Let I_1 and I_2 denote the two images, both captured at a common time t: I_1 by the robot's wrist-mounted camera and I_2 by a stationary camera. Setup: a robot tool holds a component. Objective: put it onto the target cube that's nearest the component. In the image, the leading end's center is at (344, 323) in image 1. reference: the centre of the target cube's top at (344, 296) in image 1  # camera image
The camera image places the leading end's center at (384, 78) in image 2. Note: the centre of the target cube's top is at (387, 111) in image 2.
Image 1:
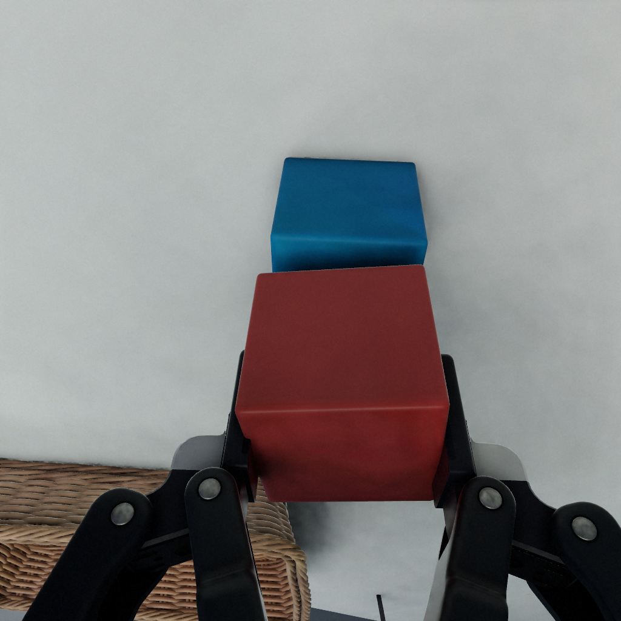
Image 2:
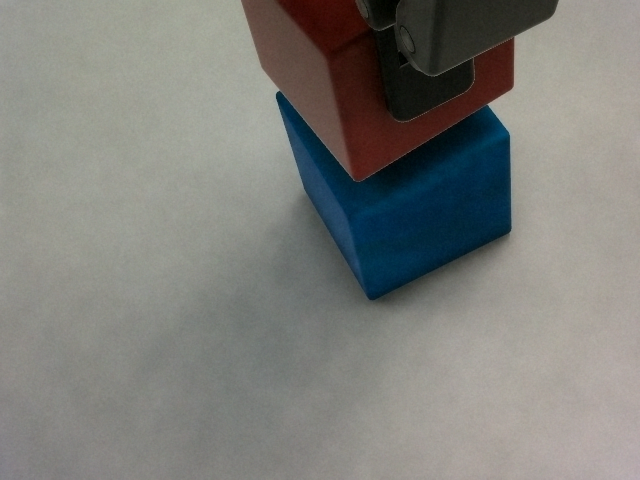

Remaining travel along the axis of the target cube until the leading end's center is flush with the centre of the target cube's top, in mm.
14 mm

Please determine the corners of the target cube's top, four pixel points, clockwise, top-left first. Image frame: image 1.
(269, 235), (429, 242), (406, 346), (275, 339)

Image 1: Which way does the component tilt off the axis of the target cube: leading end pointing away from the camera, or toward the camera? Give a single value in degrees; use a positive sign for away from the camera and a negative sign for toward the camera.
0

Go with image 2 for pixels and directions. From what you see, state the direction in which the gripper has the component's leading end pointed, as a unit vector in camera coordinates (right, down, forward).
[0.15, 0.51, 0.84]

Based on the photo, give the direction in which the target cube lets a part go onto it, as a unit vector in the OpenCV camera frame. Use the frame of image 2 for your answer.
[0.17, 0.53, 0.83]

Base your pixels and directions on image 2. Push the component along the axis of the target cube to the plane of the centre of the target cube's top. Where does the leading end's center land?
(389, 110)

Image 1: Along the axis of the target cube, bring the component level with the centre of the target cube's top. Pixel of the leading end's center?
(344, 294)

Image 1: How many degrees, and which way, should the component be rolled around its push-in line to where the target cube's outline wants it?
7° clockwise.

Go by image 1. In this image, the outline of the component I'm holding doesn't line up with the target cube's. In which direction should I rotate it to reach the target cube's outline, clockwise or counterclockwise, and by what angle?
Clockwise, 7°.

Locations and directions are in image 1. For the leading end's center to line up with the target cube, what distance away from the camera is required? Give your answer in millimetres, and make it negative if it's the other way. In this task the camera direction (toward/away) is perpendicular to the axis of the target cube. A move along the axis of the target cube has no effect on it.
1

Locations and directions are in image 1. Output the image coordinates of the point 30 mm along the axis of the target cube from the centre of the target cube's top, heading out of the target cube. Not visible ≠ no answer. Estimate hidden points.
(343, 364)

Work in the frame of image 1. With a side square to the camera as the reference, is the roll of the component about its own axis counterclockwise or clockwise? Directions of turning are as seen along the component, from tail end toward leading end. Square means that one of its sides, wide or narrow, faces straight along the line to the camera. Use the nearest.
counterclockwise

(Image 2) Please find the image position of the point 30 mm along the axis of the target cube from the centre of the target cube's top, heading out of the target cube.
(374, 36)

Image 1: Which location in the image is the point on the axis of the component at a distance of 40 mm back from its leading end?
(345, 431)

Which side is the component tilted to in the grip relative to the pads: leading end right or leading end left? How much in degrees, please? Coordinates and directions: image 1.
0 degrees
